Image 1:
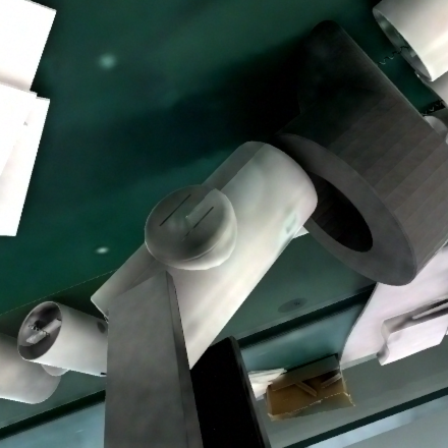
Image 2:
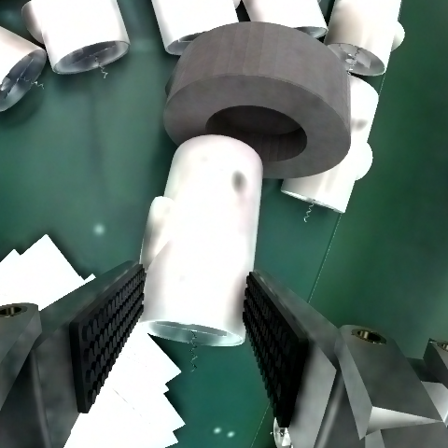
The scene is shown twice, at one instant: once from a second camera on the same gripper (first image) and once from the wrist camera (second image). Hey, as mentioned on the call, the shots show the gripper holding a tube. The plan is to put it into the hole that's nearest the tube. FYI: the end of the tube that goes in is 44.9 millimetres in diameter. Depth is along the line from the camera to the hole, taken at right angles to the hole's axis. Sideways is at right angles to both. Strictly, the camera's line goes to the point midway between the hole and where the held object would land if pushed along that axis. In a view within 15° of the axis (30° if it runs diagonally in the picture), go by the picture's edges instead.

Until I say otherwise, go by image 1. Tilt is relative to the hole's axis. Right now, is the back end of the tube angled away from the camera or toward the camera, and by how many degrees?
Toward the camera, 6.5 degrees

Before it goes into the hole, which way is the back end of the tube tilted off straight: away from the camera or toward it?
The back end is tilted 6.5° toward the camera.

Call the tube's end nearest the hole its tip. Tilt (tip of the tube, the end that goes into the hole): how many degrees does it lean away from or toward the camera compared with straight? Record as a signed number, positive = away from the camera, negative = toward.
6.5°

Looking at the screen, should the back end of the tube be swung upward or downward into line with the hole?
upward

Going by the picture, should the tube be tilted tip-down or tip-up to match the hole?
tip-down

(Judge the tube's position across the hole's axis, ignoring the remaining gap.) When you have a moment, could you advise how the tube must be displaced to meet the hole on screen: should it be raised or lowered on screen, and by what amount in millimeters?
Lowered, 27.0 mm

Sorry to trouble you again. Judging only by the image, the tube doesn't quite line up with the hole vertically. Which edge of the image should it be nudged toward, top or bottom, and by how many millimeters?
Bottom, 27.0 mm

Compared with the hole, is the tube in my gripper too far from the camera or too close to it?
It's too far from the camera.

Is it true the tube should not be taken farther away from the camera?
Yes
